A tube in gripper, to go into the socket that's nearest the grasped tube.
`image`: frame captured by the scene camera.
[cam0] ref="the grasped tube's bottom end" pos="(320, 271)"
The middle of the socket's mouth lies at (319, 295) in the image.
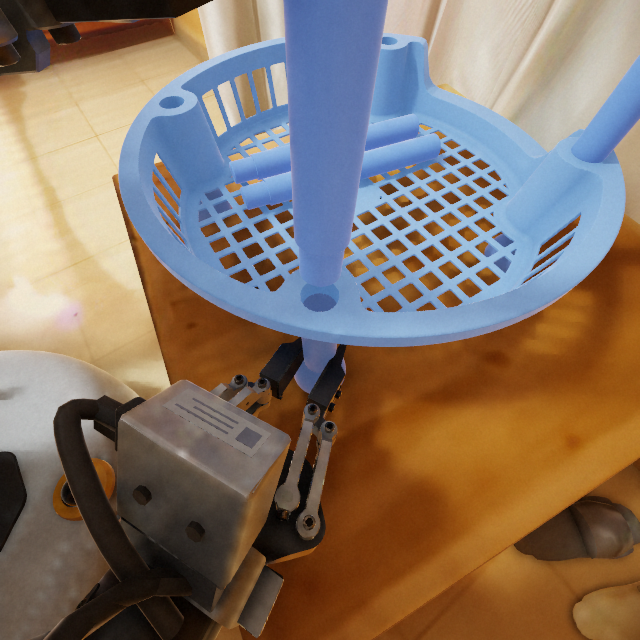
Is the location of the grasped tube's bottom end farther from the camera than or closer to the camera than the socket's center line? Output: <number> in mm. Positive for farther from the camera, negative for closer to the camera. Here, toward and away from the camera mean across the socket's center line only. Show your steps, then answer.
Bottom at (320, 271), socket at (319, 295)
Gap along the axis ≈ 18.5 mm
Pushed straight in, it lands at (320, 296)
Its miss has a component of 0.9 px closer to the camera
Scale that way ≈ 1.72 px/mm
Offset = 0.9 / 1.72 = 0.5 mm
=> -0.5
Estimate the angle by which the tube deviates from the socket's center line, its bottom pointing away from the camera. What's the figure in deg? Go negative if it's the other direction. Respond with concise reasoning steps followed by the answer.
Bottom at (320, 271)
50 mm back along its center line: (326, 156)
If it were straight, that would be at (320, 161)
The difference has a component of 5.5 px farther from the camera
At about 2.11 px/mm, that's 5.5 / 2.11 = 2.6 mm
Its rear end leans asin(2.6 / 50) = 3° that way, so its bottom points closer to the camera
=> -3
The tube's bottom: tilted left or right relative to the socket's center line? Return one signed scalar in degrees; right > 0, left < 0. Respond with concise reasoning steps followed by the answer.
Bottom at (320, 271)
50 mm back along its center line: (326, 156)
If it were straight, that would be at (320, 161)
The difference has a component of 6.0 px right
At about 3.46 px/mm, that's 6.0 / 3.46 = 1.7 mm
Its rear end leans asin(1.7 / 50) = 2° that way, so its bottom points left
=> -2
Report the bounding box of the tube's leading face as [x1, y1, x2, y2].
[299, 256, 341, 288]
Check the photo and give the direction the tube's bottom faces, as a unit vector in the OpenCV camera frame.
[-0.04, 0.54, 0.84]
